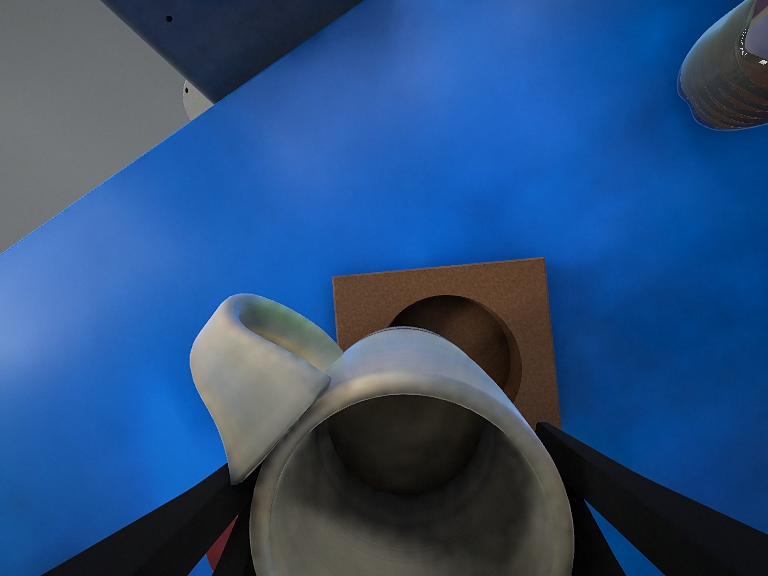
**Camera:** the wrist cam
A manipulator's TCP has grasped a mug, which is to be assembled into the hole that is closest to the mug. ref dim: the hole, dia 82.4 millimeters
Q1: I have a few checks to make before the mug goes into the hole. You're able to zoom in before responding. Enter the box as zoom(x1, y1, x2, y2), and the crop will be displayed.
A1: zoom(210, 136, 650, 576)
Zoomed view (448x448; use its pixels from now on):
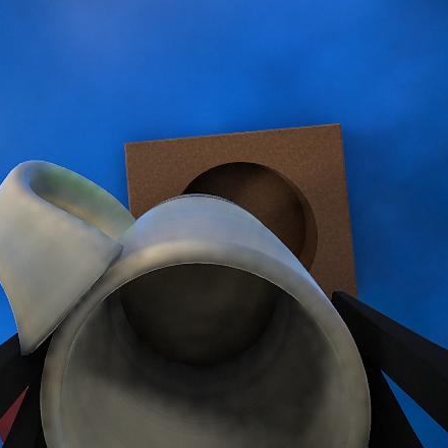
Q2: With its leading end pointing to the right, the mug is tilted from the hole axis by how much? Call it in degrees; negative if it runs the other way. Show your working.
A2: Leading end at (197, 272)
50 mm back along its center line: (200, 313)
If it were straight, that would be at (189, 315)
The difference has a component of 11.1 px to the right
At about 2.74 px/mm, that's 11.1 / 2.74 = 4.1 mm
Its back end leans asin(4.1 / 50) = 5° that way, so its leading end points to the left
=> -5
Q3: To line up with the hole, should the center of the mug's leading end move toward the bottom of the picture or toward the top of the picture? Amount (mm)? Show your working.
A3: Leading end at (197, 272), hole at (241, 234)
Gap along the axis ≈ 22.6 mm
Pushed straight in, it lands at (199, 260)
Its miss has a component of 27.0 px toward the bottom of the picture
Scale that way ≈ 1.77 px/mm
Offset = 27.0 / 1.77 = 15.3 mm
=> Up, 15.3 mm
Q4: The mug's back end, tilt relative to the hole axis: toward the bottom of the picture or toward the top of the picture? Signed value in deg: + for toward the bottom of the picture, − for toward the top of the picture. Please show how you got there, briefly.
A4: Leading end at (197, 272)
50 mm back along its center line: (200, 313)
If it were straight, that would be at (189, 315)
The difference has a component of 2.2 px toward the top of the picture
At about 2.76 px/mm, that's 2.2 / 2.76 = 0.8 mm
Its back end leans asin(0.8 / 50) = 1° that way, so its leading end points toward the bottom of the picture
=> -1
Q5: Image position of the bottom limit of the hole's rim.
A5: (242, 308)
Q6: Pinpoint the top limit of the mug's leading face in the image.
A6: (197, 193)
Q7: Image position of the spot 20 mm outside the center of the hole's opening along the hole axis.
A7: (244, 242)
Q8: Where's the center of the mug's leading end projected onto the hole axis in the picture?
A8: (245, 243)
